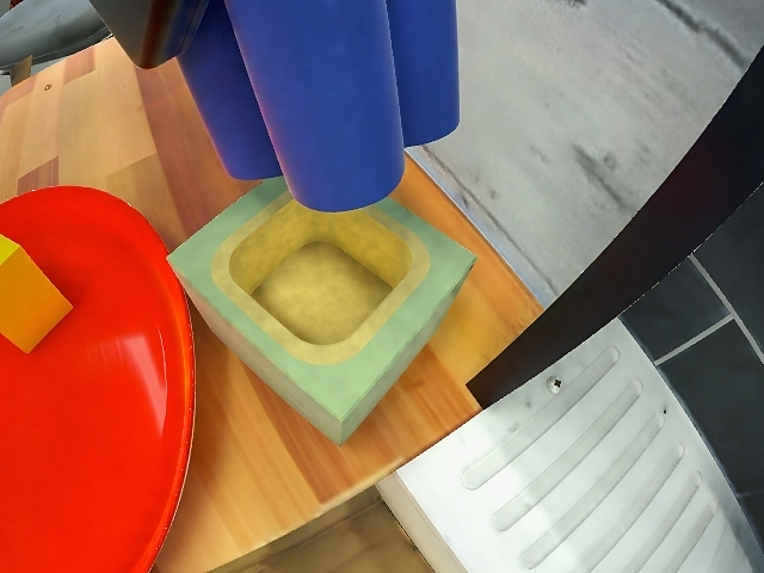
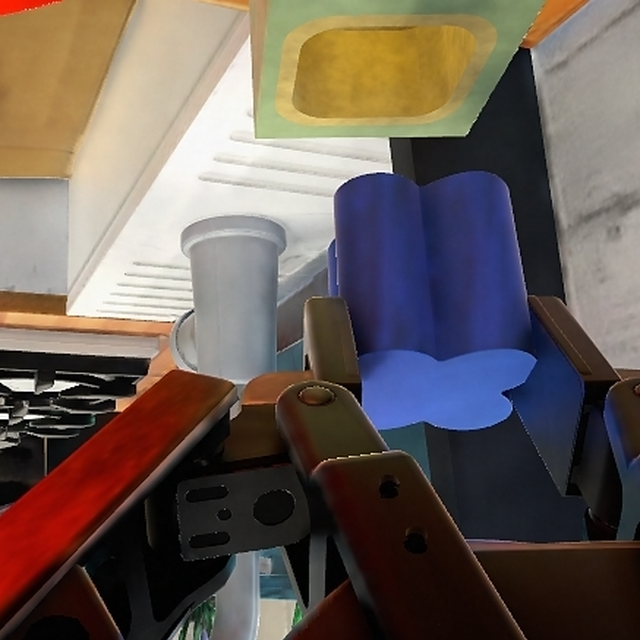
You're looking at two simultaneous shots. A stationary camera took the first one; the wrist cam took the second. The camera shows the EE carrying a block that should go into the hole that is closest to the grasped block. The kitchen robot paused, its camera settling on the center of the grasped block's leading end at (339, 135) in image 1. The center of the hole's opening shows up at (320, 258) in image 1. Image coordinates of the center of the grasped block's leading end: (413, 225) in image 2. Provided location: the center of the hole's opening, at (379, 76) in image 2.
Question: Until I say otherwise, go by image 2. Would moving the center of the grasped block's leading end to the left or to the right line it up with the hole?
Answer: Left
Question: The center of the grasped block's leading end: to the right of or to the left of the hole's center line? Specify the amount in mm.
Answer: 4.6 mm right
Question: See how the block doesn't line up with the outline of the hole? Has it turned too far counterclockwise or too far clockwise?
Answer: counterclockwise
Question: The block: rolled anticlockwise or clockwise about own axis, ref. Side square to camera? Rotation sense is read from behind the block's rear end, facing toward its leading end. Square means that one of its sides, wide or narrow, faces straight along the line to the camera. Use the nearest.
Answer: Clockwise
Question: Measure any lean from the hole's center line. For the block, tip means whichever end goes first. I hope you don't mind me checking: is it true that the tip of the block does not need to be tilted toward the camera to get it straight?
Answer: No
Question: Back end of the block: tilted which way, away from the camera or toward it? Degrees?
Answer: Toward the camera, 15°
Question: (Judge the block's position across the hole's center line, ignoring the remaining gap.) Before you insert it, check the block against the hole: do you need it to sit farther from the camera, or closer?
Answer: Closer
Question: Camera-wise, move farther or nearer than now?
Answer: Nearer
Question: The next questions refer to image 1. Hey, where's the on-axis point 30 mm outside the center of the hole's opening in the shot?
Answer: (317, 166)
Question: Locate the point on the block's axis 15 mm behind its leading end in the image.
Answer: (322, 58)
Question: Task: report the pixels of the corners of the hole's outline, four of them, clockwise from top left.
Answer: (214, 263), (316, 181), (425, 254), (326, 362)
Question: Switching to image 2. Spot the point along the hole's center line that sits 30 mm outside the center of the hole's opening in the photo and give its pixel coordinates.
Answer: (389, 203)
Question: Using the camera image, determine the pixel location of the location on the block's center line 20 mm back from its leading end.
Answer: (421, 306)
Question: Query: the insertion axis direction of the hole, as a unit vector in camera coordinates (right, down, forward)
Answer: [-0.04, -0.97, 0.23]
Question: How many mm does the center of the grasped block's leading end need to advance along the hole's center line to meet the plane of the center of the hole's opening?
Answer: 35.0 mm
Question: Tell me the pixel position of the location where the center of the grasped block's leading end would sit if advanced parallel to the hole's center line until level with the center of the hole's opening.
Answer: (400, 77)
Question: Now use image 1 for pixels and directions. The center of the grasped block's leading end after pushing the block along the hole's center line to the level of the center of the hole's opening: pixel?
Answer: (336, 247)
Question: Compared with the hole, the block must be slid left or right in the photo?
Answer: Left
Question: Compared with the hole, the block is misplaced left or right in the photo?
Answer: Right
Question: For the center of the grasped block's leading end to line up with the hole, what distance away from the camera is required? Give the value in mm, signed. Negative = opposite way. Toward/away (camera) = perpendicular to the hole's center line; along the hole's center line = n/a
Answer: -3.1
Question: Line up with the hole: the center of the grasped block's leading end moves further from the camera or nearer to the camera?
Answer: Nearer
